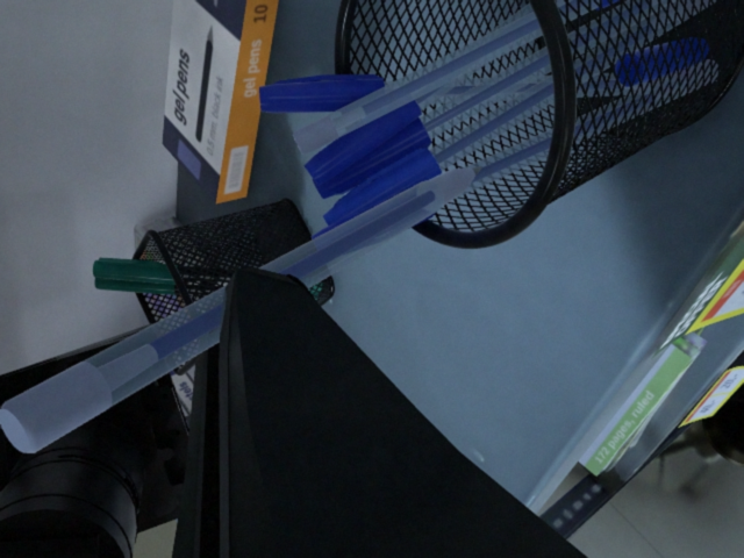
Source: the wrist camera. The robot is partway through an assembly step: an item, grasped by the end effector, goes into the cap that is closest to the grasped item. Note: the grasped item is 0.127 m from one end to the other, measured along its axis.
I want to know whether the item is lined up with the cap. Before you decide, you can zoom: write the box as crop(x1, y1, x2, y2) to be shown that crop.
crop(360, 0, 700, 340)
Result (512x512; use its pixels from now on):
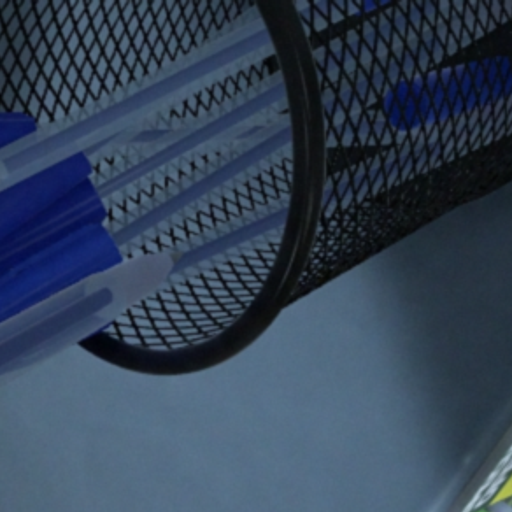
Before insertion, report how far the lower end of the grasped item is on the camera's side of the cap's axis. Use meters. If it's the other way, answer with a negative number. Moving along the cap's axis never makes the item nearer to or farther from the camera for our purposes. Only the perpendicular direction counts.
-0.0042
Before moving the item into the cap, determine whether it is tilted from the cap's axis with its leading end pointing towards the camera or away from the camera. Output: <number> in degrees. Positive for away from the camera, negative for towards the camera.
15
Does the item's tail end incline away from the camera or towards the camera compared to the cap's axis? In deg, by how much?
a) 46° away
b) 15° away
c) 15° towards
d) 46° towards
c
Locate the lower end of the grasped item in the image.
[181, 253]
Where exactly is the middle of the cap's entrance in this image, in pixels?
[404, 105]
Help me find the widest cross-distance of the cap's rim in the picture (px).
40 px
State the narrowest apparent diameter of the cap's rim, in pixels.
34 px
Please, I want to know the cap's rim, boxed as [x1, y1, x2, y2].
[387, 85, 421, 125]
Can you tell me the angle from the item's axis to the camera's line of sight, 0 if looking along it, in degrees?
32°
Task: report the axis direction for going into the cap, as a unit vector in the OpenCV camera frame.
[0.77, -0.33, 0.55]
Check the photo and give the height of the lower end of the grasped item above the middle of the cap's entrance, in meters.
0.0640 m
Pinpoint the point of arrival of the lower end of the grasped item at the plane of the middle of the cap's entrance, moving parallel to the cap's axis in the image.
[403, 174]
